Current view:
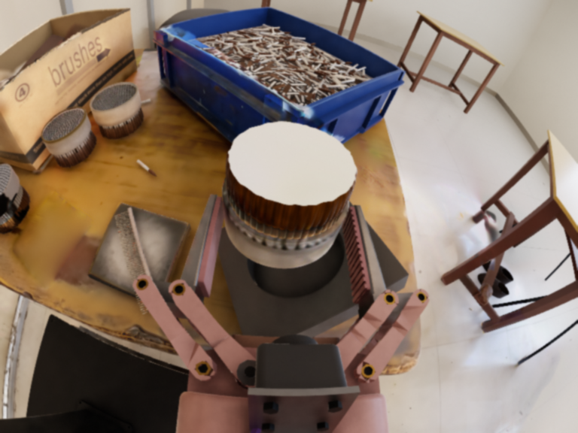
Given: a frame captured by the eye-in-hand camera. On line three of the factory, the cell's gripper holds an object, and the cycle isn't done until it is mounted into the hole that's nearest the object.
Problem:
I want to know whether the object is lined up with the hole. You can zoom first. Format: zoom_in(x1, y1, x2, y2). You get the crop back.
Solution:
zoom_in(190, 140, 400, 350)
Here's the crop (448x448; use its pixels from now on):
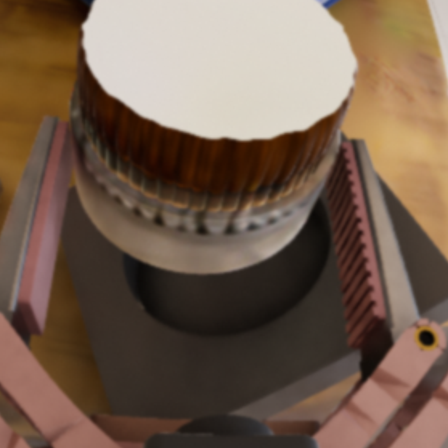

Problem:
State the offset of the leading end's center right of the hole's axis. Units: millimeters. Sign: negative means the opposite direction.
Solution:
-0.2

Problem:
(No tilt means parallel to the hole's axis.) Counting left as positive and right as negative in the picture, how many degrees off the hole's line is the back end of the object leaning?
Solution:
-18°

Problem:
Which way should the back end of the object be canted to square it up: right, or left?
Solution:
It should be canted left.

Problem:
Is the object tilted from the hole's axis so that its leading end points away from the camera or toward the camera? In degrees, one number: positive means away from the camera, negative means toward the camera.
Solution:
9
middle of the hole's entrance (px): [223, 238]
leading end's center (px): [196, 166]
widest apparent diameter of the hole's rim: 212 px
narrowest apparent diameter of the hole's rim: 171 px
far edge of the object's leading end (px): [171, 82]
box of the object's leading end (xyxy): [75, 82, 313, 274]
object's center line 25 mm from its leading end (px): [205, 116]
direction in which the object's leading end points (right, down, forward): [-0.13, 0.61, 0.78]
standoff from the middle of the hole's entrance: 45.4 mm
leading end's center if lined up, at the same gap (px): [196, 165]
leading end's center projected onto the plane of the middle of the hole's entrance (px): [223, 239]
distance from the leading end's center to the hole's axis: 0.5 mm
